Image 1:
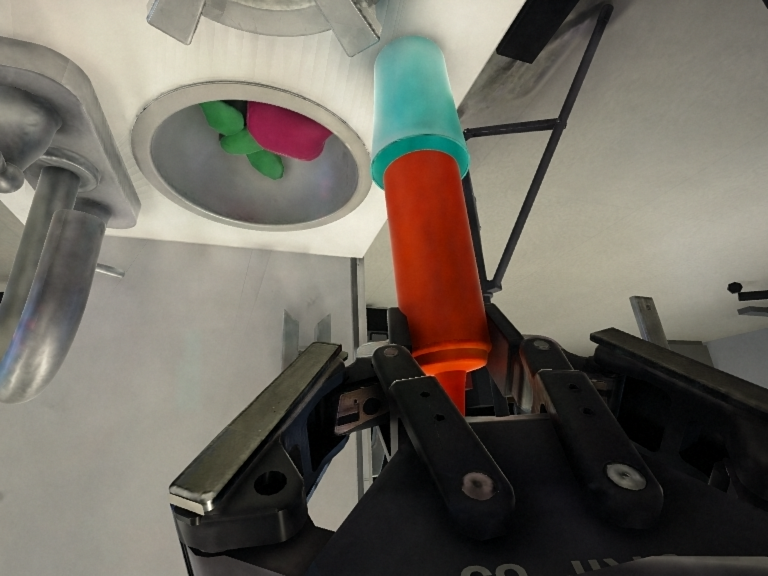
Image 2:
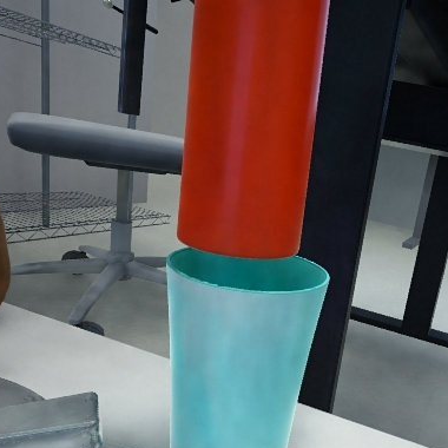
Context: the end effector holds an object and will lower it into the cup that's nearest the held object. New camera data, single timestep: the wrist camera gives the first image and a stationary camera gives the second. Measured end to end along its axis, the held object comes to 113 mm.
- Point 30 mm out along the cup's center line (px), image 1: (425, 223)
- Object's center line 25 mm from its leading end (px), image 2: (248, 161)
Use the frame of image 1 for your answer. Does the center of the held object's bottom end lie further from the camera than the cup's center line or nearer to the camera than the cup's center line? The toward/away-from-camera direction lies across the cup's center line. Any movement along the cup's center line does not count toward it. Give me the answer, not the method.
Nearer
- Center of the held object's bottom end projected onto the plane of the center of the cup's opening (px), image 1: (419, 163)
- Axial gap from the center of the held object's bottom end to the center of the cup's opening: 5.8 mm
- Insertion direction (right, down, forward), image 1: [-0.05, -0.93, 0.36]
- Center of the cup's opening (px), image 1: (419, 169)
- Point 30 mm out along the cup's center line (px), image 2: (264, 167)
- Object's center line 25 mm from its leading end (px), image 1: (427, 219)
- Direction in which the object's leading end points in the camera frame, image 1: [-0.09, -0.93, 0.37]
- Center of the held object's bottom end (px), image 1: (420, 174)
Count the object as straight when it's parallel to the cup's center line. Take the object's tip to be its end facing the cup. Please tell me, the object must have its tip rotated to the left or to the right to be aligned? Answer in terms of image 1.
To the right.
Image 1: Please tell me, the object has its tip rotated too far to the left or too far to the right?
Too far to the left.
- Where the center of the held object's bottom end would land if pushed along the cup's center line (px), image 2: (237, 263)
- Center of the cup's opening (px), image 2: (252, 265)
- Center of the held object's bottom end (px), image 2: (239, 245)
